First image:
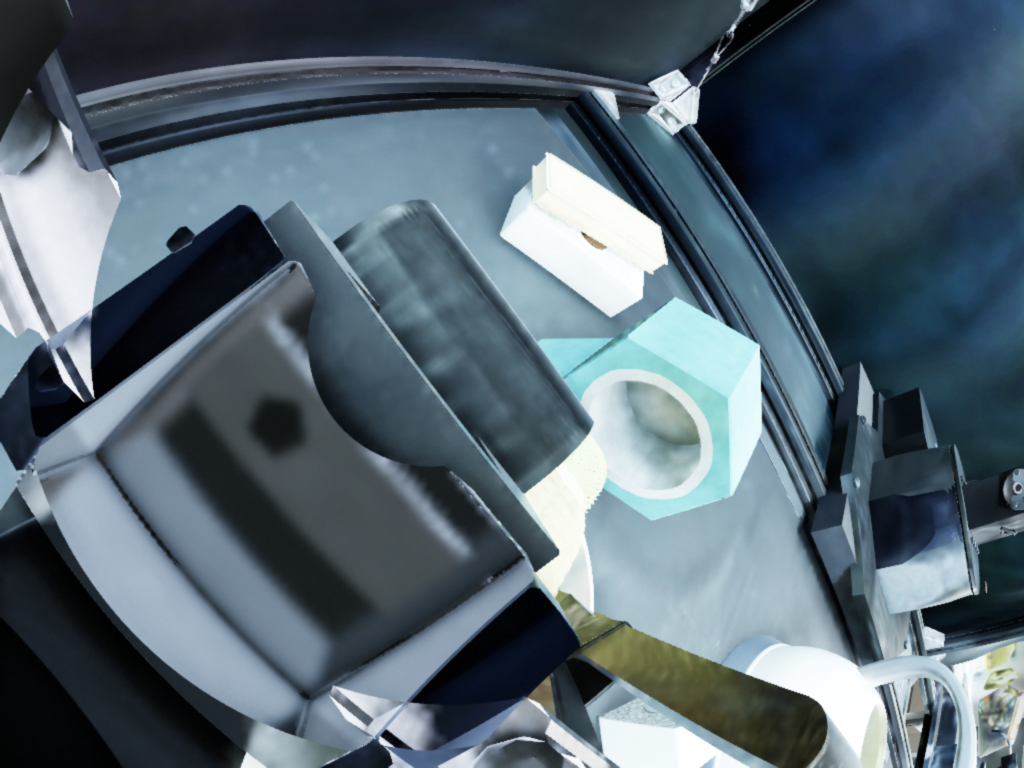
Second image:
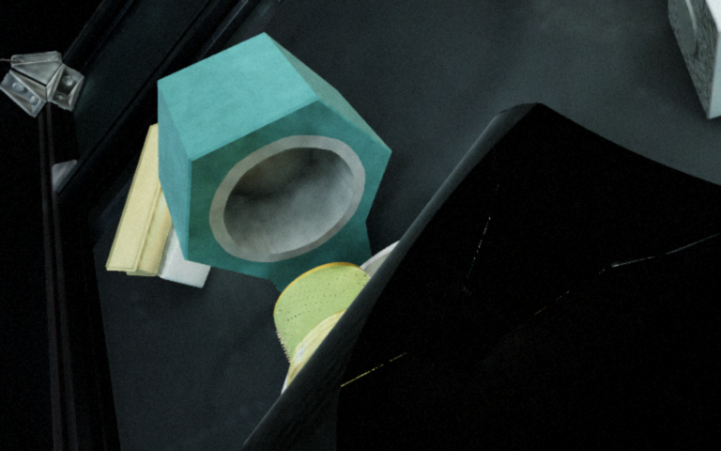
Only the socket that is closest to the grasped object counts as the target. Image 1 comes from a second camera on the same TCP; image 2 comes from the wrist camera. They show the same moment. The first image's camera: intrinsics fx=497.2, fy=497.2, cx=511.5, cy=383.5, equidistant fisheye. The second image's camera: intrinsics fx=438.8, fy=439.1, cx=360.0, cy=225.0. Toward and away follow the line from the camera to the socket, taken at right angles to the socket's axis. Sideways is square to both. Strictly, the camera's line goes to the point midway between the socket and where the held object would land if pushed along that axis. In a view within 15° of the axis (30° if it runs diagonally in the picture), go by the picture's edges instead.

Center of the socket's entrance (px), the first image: (641, 438)
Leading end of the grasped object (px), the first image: (562, 458)
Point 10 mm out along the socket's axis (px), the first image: (625, 457)
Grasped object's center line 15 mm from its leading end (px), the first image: (531, 493)
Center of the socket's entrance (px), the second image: (293, 204)
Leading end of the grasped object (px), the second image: (322, 299)
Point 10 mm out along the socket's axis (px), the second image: (308, 231)
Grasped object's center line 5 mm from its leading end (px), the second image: (330, 314)
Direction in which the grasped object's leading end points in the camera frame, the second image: [-0.44, -0.61, 0.66]
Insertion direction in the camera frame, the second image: [-0.46, -0.66, 0.59]
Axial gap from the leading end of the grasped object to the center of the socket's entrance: 21.7 mm
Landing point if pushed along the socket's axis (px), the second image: (289, 238)
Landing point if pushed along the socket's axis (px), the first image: (604, 418)

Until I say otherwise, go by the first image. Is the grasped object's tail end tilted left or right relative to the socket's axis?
Right

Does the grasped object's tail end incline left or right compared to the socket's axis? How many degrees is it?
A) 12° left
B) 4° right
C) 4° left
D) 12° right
B

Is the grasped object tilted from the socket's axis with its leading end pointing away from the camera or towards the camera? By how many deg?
Away, 3°

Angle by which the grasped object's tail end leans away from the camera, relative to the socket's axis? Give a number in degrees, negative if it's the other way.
-3

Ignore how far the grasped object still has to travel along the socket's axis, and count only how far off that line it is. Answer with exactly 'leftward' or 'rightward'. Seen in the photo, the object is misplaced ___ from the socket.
leftward

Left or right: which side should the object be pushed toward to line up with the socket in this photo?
right
